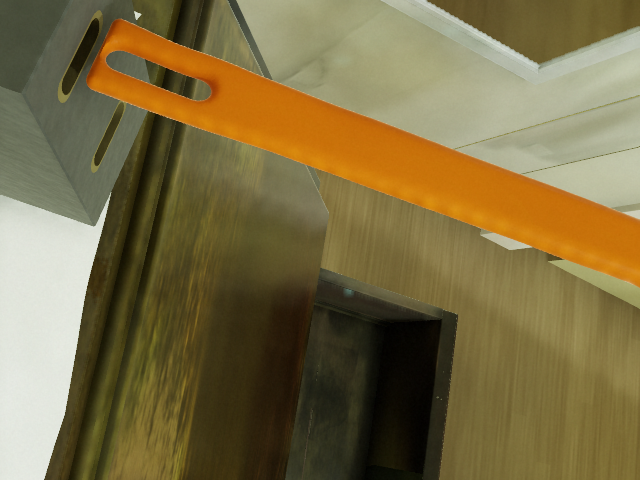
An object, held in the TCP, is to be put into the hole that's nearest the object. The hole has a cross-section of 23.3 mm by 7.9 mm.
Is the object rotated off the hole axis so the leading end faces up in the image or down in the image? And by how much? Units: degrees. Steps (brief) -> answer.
Leading end at (98, 51)
50 mm back along its center line: (275, 119)
If it were straight, that would be at (276, 112)
The difference has a component of 7.1 px down in the image
At about 3.73 px/mm, that's 7.1 / 3.73 = 1.9 mm
Its rear end leans asin(1.9 / 50) = 2° that way, so its leading end points up in the image
Answer: Up, 2°
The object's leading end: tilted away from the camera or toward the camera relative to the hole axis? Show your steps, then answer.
If it were straight, the object would be seen about 71° from end-on
It's seen about 81° from end-on
Its rear end leans 81 - 71 = 10° away from the camera, so its leading end points toward the camera
Answer: Toward
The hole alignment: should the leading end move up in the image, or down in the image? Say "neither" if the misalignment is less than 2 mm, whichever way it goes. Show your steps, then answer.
Leading end at (98, 51), hole at (81, 56)
Gap along the axis ≈ 3.8 mm
Pushed straight in, it lands at (85, 47)
Its miss has a component of 10.2 px up in the image
Scale that way ≈ 3.81 px/mm
Offset = 10.2 / 3.81 = 2.7 mm
Answer: Down
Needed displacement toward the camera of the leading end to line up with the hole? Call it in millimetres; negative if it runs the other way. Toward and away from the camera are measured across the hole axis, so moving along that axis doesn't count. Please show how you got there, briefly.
Leading end at (98, 51), hole at (81, 56)
Gap along the axis ≈ 3.8 mm
Pushed straight in, it lands at (85, 47)
Its miss has a component of 1.1 px away from the camera
Scale that way ≈ 1.4 px/mm
Offset = 1.1 / 1.4 = 0.8 mm
Answer: 0.8
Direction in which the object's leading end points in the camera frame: [-0.93, -0.33, -0.17]
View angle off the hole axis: 70°
